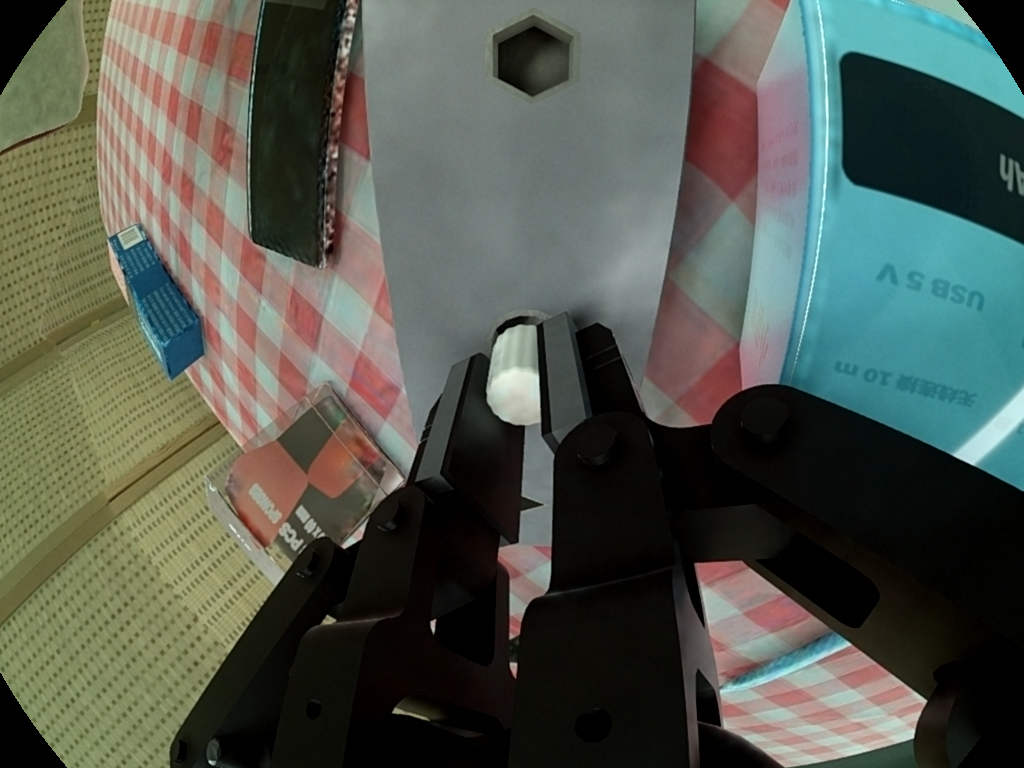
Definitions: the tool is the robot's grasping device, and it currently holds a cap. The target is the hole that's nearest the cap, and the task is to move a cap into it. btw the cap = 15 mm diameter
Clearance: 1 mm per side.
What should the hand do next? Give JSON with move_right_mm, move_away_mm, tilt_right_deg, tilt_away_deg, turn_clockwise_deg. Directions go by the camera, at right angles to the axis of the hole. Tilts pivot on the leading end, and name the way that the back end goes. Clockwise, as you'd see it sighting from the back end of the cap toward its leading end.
{"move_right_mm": 0.1, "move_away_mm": 0.3, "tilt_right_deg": 0, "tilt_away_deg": 3, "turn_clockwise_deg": 0}

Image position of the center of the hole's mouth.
(526, 346)

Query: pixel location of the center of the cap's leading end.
(525, 351)

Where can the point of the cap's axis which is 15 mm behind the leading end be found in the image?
(523, 389)

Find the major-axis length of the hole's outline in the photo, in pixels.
71 px

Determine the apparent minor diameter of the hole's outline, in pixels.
59 px

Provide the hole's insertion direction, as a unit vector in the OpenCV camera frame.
[0.06, -0.62, 0.78]

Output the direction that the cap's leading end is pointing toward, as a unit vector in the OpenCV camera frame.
[0.06, -0.57, 0.82]

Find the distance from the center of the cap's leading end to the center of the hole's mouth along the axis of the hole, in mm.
2.6 mm

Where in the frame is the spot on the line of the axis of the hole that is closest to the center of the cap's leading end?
(526, 352)

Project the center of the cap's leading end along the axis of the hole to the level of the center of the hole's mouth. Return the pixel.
(526, 345)

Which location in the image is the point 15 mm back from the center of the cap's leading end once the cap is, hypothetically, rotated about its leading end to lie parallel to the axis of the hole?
(523, 392)

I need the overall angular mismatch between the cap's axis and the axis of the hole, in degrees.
3°
